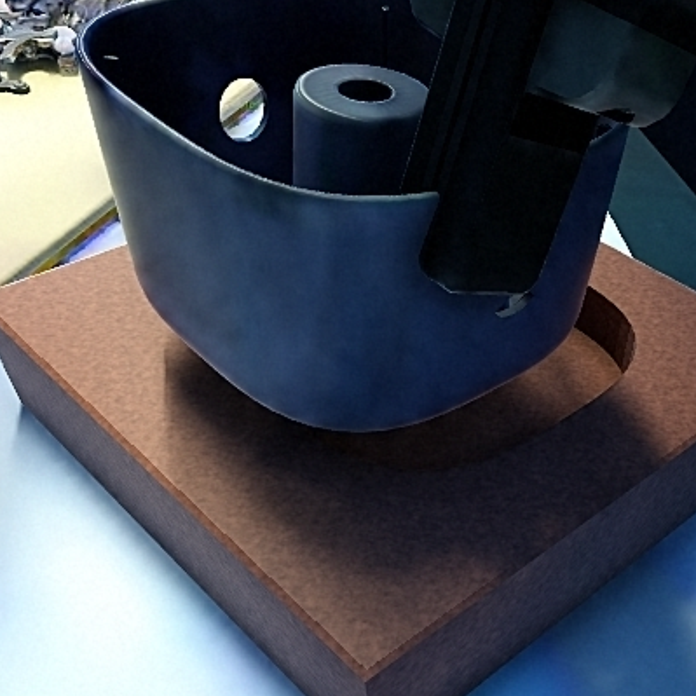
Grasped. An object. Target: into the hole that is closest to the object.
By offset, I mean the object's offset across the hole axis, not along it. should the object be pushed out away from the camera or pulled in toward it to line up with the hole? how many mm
pushed out away from the camera, 8.5 mm

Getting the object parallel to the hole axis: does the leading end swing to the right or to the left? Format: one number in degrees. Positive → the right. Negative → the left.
4

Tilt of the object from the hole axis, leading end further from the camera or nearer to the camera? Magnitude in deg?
further, 1°

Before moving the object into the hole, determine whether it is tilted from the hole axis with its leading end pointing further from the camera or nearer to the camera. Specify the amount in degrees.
further, 1°

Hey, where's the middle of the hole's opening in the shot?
(426, 326)

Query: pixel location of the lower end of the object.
(365, 303)

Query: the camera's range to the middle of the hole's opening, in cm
19.7 cm

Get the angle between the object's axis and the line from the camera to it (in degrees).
58°

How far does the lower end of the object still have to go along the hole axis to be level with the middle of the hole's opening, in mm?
10.9 mm

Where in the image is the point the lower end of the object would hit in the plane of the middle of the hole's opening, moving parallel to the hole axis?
(368, 348)

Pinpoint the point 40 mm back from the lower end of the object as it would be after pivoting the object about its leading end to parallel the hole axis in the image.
(349, 87)

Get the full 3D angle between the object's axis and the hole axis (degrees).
4°
